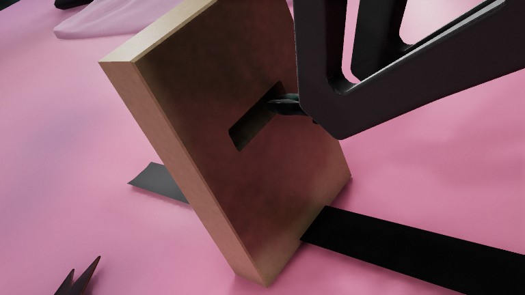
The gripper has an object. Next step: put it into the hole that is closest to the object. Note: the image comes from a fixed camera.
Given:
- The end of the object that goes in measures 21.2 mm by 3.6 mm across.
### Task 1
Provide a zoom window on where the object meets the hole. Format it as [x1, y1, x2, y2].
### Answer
[200, 30, 350, 180]
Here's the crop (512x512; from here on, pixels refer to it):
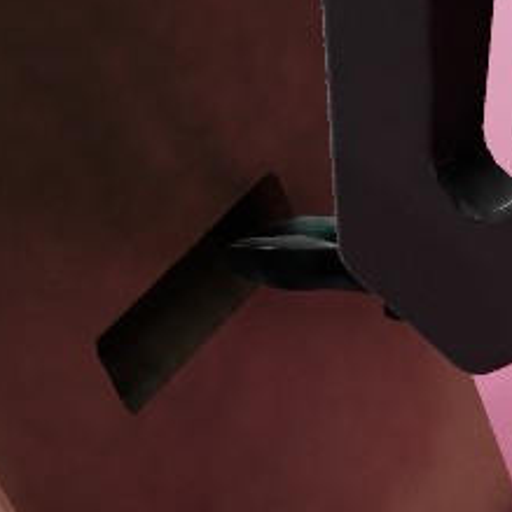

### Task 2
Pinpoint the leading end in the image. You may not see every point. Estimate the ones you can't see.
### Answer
(282, 237)

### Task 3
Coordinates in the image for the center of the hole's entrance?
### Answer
(204, 289)

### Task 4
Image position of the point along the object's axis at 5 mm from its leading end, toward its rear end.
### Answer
(325, 240)

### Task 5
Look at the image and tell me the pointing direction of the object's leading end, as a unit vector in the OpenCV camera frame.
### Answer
[-0.71, -0.13, 0.69]

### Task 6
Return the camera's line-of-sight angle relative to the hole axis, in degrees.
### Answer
46 degrees

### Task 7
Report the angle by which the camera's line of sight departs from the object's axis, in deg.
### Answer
48 degrees

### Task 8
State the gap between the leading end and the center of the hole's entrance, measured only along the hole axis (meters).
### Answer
0.0007 m

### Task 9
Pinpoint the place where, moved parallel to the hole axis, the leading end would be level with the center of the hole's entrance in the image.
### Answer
(276, 236)

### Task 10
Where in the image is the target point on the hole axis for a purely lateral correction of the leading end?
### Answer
(210, 289)

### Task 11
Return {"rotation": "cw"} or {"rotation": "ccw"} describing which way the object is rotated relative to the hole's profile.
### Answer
{"rotation": "cw"}

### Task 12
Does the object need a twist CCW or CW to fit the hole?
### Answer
It needs a 24° twist CCW.

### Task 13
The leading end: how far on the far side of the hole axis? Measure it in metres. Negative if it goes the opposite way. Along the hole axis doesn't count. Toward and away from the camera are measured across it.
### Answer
0.0086

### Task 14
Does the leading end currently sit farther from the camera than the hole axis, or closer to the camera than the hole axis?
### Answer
Farther

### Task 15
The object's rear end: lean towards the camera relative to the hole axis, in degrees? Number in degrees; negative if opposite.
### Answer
1

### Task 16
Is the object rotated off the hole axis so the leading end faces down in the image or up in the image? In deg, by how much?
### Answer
Up, 1 degree
